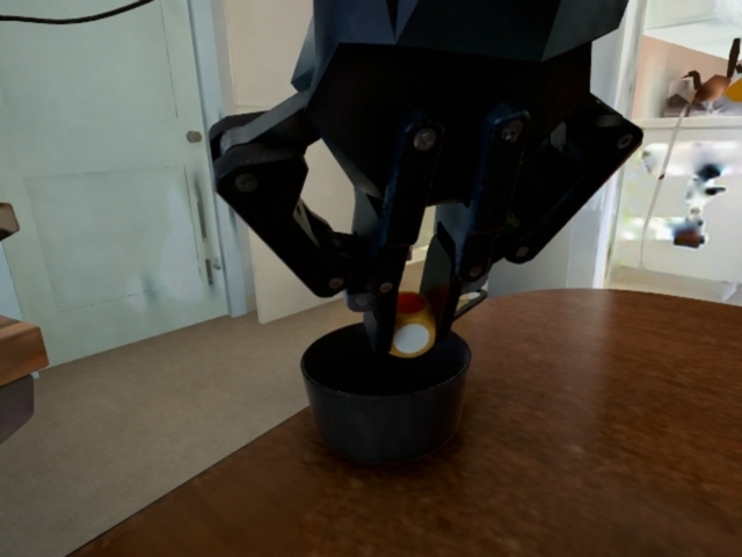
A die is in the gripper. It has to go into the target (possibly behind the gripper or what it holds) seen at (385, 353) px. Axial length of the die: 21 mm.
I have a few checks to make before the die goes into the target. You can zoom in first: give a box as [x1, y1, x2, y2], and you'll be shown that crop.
[200, 150, 600, 550]
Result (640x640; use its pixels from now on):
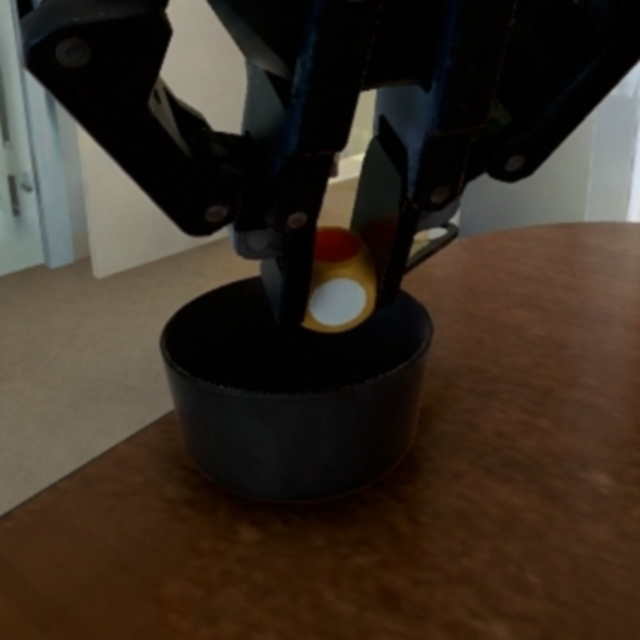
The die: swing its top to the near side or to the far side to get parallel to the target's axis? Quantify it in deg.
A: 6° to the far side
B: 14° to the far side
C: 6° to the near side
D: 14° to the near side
B
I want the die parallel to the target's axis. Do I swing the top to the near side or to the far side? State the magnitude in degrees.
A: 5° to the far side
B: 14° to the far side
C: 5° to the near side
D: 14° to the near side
B
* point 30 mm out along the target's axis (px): (293, 233)
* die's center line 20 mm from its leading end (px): (330, 250)
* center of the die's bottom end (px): (327, 309)
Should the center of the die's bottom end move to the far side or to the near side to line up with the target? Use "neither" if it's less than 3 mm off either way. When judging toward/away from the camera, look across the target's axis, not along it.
far side
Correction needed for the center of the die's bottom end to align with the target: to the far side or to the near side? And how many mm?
far side, 18.5 mm
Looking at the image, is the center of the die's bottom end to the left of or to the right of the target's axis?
right
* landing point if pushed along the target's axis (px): (328, 355)
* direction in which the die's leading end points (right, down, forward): [0.01, 0.85, 0.52]
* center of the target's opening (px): (295, 325)
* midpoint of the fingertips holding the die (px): (327, 289)
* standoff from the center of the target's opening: 14.2 mm
